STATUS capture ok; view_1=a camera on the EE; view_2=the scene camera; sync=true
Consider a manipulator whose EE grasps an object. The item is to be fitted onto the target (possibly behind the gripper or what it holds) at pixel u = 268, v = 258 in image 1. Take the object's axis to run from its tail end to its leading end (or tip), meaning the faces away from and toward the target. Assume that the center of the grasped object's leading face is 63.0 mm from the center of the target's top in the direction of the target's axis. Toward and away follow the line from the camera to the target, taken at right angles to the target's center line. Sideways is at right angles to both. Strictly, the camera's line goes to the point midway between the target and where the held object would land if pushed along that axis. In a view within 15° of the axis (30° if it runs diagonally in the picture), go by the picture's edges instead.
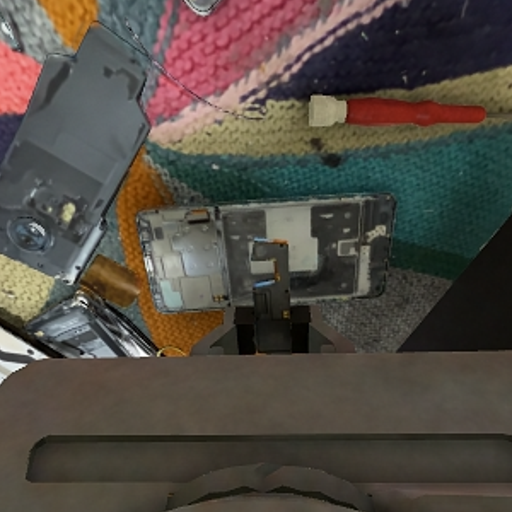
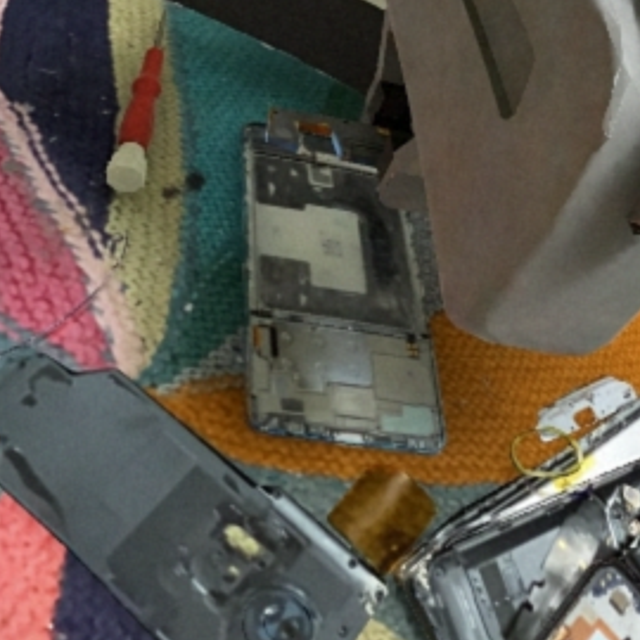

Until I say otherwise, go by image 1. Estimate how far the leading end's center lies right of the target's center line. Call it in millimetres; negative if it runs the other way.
0
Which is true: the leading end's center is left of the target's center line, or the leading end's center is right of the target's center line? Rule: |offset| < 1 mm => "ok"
ok
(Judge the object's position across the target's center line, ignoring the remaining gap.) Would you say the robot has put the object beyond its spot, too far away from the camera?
No
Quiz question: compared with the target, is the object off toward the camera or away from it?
Toward it
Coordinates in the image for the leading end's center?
[272, 299]
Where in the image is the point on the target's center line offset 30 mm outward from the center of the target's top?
[271, 284]
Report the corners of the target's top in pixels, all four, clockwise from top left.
[132, 209], [399, 192], [385, 300], [155, 314]
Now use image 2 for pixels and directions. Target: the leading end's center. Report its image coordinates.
[363, 146]
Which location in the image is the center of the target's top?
[338, 264]
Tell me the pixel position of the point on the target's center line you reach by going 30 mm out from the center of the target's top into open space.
[365, 215]
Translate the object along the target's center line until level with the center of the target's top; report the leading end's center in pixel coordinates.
[307, 261]
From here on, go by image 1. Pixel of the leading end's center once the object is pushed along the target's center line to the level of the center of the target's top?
[265, 240]
